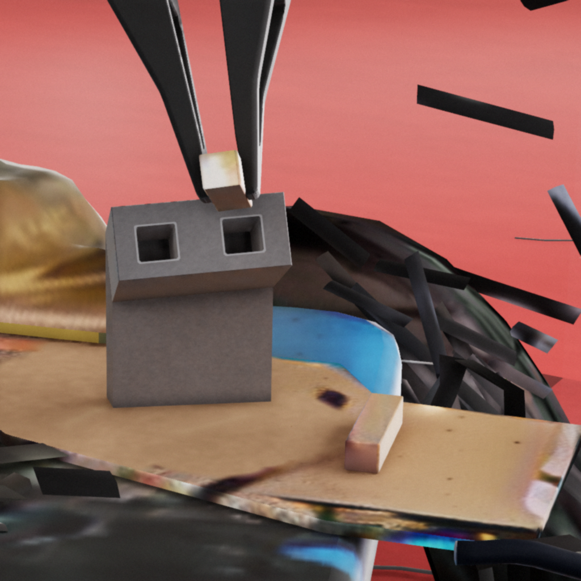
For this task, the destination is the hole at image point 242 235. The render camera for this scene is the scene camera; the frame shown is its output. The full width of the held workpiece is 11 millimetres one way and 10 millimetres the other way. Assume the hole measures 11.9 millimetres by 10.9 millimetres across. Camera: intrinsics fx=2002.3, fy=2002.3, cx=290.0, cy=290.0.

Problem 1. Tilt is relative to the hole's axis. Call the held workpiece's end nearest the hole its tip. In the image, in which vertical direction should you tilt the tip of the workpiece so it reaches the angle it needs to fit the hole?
Down
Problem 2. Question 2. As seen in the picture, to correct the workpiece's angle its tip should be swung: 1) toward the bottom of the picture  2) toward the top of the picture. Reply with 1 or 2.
1
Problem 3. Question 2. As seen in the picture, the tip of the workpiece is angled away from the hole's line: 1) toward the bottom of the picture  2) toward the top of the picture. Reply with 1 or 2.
2
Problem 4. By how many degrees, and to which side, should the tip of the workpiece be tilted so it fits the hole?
10° to the left
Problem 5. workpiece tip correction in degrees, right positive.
-10
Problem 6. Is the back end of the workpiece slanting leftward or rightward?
It slants leftward.
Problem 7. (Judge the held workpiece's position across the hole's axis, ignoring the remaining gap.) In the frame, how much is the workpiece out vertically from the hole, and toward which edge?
11.8 mm, toward the top edge
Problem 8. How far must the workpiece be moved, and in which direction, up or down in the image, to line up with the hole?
11.8 mm down
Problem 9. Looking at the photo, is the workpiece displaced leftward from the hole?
Yes
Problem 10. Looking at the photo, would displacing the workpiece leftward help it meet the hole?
No
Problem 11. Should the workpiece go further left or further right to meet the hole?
right
